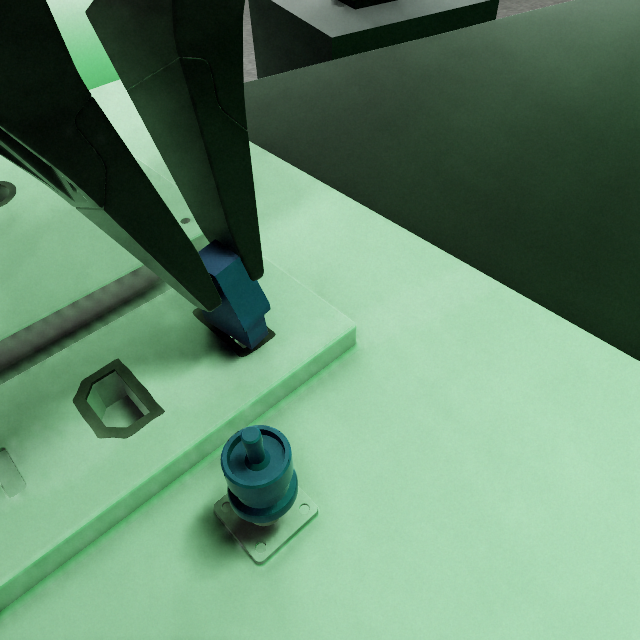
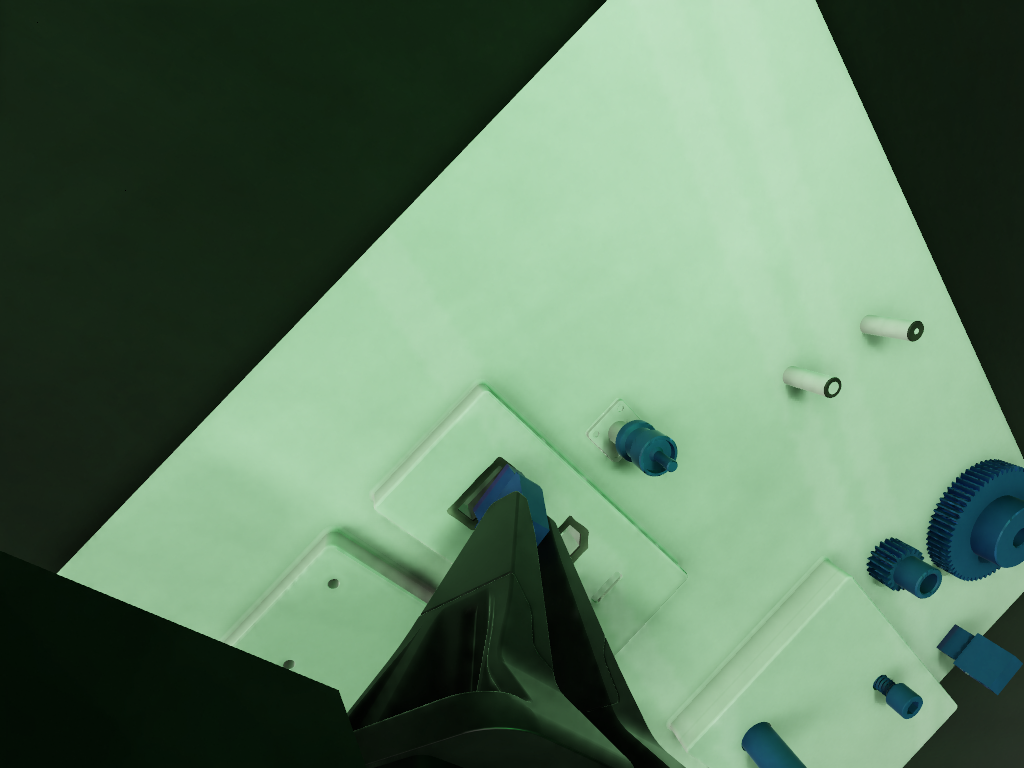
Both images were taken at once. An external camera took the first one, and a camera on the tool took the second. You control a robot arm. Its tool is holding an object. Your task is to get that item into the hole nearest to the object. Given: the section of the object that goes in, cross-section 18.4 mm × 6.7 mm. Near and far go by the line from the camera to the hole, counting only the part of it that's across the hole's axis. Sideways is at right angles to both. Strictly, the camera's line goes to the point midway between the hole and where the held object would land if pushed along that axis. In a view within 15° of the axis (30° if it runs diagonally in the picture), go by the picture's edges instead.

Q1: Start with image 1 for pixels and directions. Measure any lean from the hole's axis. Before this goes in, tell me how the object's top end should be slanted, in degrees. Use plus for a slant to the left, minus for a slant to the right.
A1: -3.5°
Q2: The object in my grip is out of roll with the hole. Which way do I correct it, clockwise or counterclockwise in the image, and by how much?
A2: Clockwise, by 8.0°.
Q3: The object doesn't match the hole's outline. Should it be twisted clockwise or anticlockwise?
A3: clockwise
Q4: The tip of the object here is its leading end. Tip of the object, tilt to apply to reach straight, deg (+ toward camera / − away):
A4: 1.9°
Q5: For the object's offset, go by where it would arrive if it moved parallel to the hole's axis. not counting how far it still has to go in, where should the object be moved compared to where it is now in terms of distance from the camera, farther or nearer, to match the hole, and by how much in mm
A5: farther, 3 mm
